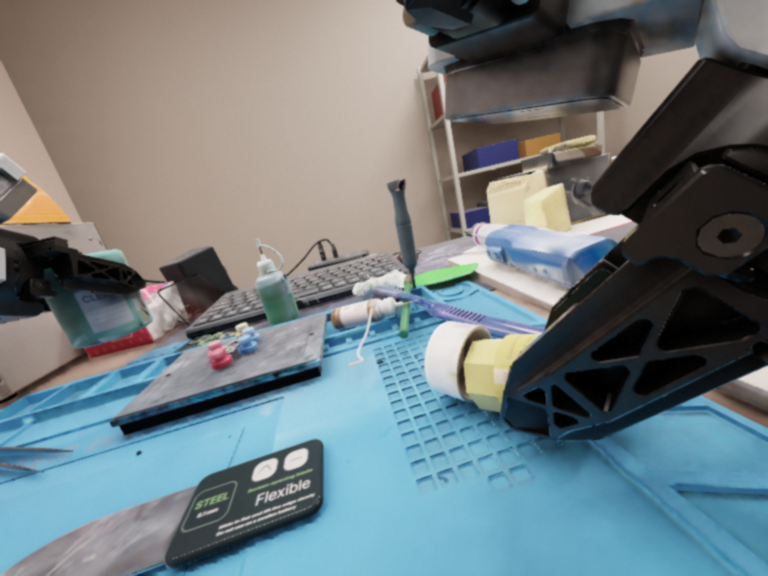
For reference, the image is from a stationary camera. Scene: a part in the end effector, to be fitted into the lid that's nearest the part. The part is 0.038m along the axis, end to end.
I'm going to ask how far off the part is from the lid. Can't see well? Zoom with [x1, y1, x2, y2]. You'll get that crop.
[420, 300, 570, 450]
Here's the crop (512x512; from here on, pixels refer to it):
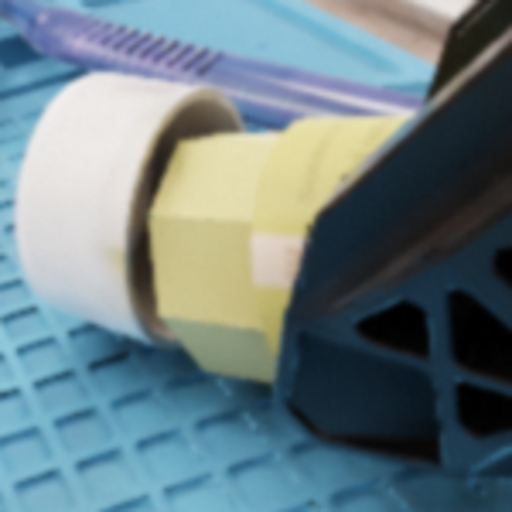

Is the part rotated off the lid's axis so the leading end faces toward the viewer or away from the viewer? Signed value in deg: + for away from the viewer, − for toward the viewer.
7

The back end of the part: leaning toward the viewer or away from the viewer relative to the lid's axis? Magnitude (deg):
Toward, 7°

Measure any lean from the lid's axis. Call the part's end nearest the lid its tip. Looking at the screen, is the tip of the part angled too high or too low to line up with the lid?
Too low

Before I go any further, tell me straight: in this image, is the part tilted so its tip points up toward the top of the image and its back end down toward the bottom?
No

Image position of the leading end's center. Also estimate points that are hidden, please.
[215, 246]

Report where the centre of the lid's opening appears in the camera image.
[194, 217]

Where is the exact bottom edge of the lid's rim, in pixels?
[170, 339]

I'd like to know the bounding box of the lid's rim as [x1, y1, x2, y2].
[130, 98, 248, 339]

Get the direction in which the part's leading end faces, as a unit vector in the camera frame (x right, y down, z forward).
[-0.65, 0.14, 0.75]

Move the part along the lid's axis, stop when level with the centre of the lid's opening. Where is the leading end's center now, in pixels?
[191, 240]

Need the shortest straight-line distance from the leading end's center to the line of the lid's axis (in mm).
3.0 mm
